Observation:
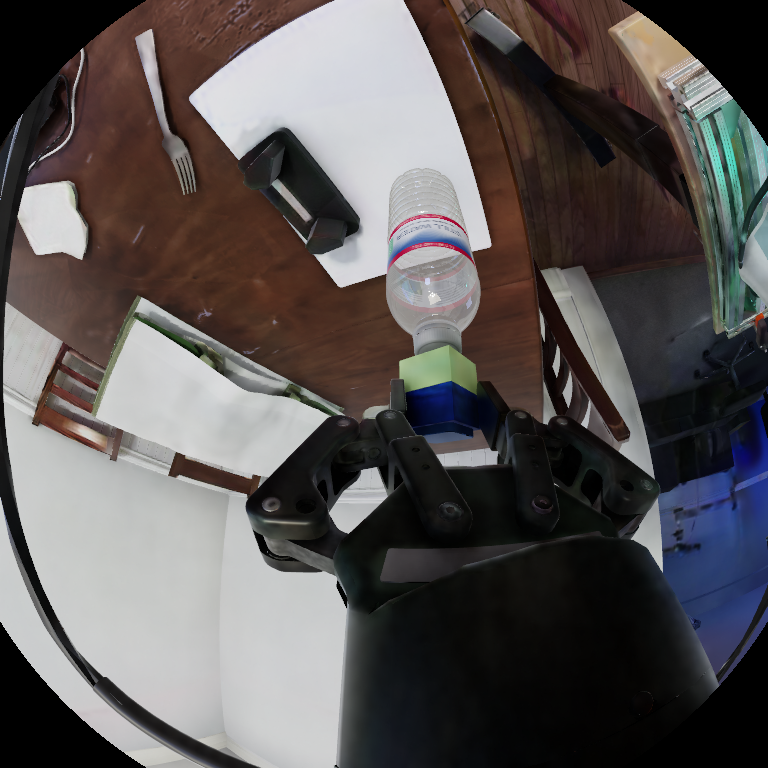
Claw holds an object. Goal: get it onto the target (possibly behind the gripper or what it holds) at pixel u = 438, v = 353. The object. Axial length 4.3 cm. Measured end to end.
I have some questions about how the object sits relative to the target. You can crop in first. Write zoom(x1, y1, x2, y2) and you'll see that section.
zoom(350, 310, 510, 470)
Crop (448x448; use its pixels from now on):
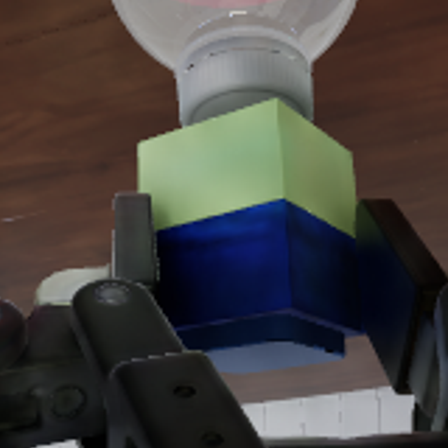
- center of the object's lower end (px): (248, 147)
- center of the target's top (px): (247, 123)
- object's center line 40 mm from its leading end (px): (257, 343)
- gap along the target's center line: 6 mm
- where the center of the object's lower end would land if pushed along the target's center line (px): (246, 124)
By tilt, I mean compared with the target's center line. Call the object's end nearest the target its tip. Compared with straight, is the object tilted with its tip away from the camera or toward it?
It's tilted with its tip toward the camera.
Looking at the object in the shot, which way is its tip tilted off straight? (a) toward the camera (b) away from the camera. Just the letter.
a
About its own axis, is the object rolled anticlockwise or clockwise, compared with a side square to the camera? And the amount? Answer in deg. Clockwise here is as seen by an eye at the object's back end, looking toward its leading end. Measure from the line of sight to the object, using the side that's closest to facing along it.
anticlockwise, 30°
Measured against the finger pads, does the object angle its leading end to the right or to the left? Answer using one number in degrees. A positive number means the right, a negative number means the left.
0
